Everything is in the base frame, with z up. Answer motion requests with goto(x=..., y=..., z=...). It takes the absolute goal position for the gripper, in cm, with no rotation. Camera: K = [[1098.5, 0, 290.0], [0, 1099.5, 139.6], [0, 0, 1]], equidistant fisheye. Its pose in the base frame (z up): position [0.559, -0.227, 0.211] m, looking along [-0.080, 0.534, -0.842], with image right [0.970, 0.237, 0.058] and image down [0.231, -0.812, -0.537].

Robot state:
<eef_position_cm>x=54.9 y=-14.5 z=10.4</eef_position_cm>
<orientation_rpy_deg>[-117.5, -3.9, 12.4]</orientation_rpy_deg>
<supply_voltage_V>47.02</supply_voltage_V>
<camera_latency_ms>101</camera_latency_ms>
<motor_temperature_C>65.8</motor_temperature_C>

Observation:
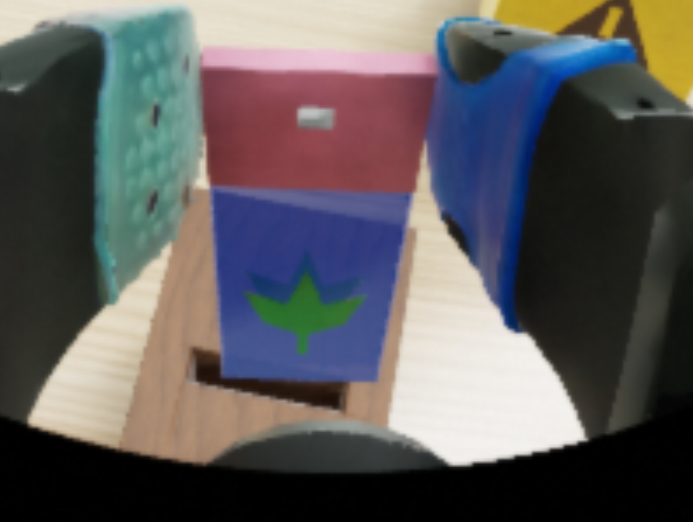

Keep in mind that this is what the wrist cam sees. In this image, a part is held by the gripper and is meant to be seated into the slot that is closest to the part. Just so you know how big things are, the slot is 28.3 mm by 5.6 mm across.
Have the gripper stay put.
goto(x=54.9, y=-14.5, z=10.4)

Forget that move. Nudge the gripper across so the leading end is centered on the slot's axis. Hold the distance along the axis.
goto(x=54.3, y=-14.2, z=10.4)
